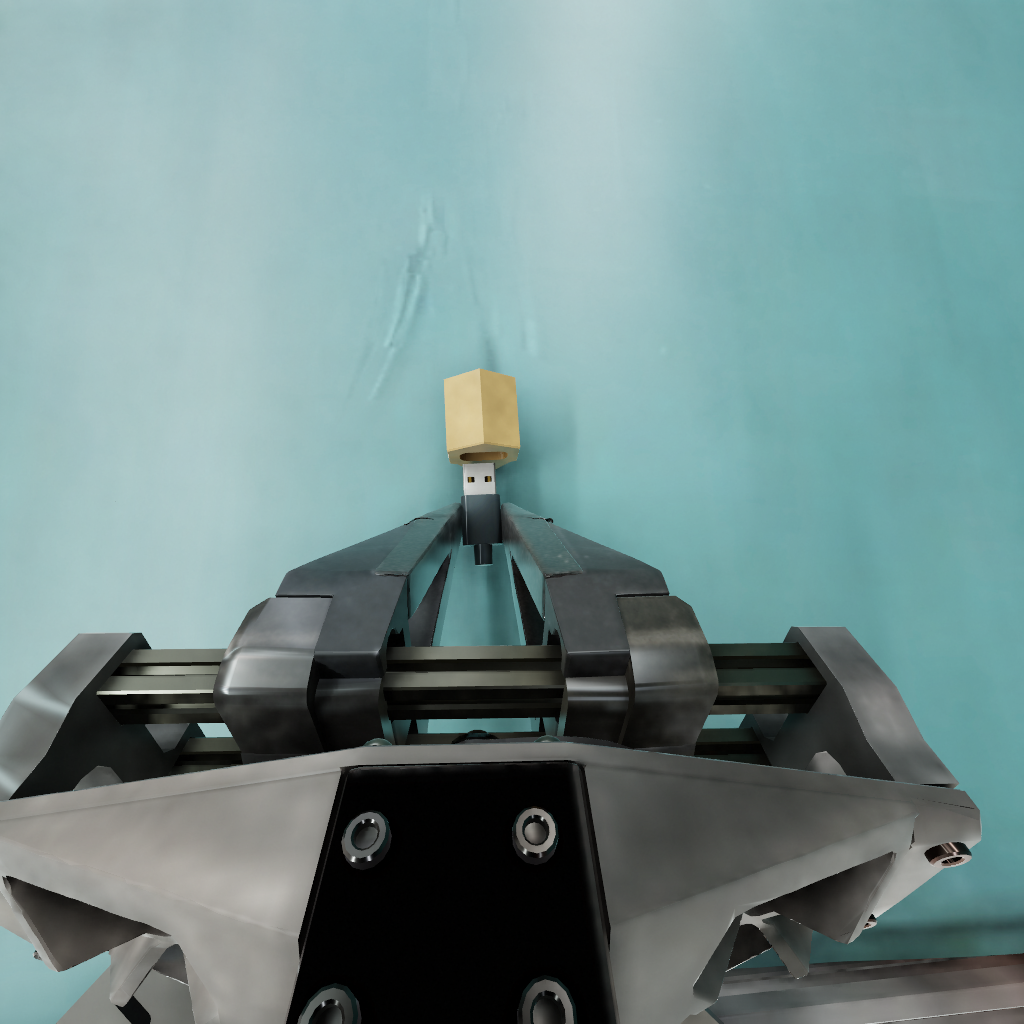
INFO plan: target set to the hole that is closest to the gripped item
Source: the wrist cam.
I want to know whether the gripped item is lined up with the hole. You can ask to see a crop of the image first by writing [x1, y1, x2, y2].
[400, 410, 590, 600]
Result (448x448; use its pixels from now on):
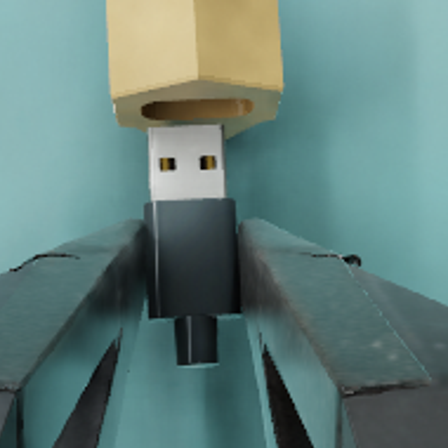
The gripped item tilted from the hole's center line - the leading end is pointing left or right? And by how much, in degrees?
0 degrees
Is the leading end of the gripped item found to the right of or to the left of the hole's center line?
Left
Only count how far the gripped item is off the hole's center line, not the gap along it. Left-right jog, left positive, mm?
-2.0 mm
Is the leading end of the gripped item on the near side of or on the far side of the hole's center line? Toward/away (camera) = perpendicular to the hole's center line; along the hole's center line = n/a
Far side
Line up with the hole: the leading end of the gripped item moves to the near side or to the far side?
Near side
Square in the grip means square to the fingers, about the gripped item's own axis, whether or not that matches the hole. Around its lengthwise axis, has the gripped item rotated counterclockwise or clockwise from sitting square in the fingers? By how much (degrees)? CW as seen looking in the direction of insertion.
1 degree clockwise
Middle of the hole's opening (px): (197, 109)
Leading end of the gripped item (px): (185, 130)
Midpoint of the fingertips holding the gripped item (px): (192, 247)
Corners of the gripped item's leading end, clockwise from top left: (146, 127), (224, 124), (223, 132), (148, 136)
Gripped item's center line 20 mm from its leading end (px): (192, 255)
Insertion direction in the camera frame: [-0.07, -0.98, 0.17]
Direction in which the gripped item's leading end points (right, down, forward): [-0.06, -0.98, 0.19]
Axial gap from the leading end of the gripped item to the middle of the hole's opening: 1.6 mm
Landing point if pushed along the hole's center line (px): (185, 120)
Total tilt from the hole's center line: 1 degree
